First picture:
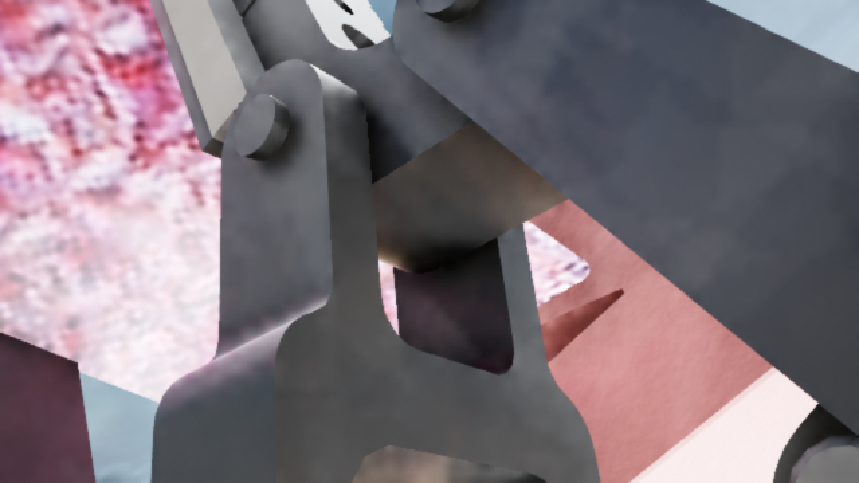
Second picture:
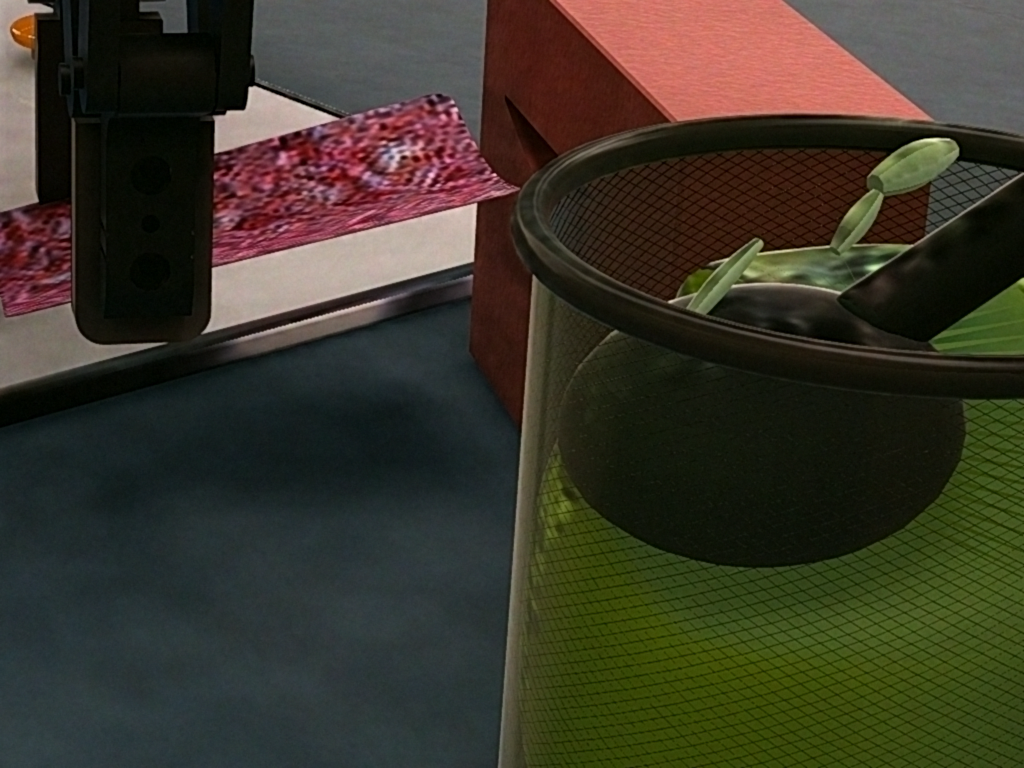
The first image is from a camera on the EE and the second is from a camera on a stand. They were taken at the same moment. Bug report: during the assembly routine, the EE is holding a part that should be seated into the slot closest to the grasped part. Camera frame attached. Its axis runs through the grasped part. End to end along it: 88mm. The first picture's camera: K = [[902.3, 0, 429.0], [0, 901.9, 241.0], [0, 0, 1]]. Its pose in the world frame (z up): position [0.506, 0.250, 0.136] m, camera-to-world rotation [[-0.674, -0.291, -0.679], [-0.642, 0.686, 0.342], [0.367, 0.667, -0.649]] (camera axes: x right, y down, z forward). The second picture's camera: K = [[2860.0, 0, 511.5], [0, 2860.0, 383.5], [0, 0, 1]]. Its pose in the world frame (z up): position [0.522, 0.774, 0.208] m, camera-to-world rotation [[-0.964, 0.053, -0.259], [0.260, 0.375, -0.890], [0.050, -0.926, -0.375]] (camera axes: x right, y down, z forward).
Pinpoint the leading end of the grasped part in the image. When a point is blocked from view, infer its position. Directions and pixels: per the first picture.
(472, 370)
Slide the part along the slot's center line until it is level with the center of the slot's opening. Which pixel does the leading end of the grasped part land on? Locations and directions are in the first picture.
(509, 381)
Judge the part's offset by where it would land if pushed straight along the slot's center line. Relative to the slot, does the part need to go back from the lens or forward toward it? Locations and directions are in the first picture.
Back from the lens, 3.3 mm.
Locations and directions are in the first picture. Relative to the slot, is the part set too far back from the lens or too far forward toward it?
Too far forward toward the lens, 3.3 mm.
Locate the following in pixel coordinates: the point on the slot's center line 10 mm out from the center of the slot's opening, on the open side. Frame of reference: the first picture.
(455, 373)
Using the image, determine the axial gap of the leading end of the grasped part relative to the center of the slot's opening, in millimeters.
9.9 mm
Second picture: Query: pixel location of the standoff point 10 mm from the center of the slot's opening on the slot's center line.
(491, 168)
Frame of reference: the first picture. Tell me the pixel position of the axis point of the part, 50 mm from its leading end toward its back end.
(212, 234)
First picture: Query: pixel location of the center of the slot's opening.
(492, 384)
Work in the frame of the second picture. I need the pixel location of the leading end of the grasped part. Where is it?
(487, 153)
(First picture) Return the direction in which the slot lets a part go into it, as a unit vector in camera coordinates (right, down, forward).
[0.67, 0.29, 0.68]
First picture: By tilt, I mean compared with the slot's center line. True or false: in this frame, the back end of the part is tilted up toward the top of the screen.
True
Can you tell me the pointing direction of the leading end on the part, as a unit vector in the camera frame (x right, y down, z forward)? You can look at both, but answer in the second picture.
[0.95, -0.26, 0.16]
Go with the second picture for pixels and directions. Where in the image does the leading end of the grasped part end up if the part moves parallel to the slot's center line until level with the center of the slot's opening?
(542, 151)
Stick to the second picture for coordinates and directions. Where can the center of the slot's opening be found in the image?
(546, 166)
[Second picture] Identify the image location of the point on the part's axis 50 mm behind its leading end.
(211, 224)
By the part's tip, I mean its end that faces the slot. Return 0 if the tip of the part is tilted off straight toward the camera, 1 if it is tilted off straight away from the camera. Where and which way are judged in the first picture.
0
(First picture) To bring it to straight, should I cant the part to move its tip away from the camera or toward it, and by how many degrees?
Tip away from the camera, 10.2°
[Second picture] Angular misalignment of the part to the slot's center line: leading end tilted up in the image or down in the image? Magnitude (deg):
Up, 12.4 degrees
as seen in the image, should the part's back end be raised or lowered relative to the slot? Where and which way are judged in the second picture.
it should be raised.
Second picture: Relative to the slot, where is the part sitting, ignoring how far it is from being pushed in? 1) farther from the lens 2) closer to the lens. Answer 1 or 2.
1
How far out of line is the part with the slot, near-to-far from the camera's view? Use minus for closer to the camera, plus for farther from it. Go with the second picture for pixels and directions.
+2.4 mm
